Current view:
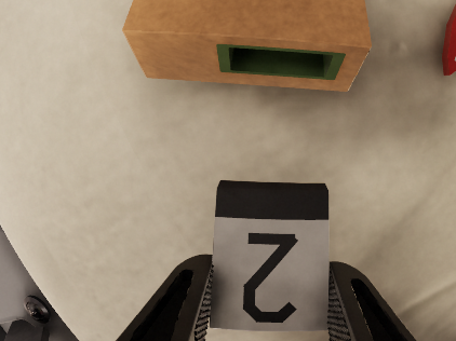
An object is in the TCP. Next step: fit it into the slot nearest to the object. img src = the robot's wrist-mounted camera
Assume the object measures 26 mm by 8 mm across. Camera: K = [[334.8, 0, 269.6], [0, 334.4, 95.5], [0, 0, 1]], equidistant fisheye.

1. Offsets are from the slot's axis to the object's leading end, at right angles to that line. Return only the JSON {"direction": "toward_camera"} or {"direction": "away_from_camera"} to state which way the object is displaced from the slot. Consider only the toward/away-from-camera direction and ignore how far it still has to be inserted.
{"direction": "toward_camera"}
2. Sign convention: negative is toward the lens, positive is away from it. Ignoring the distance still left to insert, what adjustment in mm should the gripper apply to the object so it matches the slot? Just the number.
6.8
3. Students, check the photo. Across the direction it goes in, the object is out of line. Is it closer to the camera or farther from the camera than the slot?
Closer
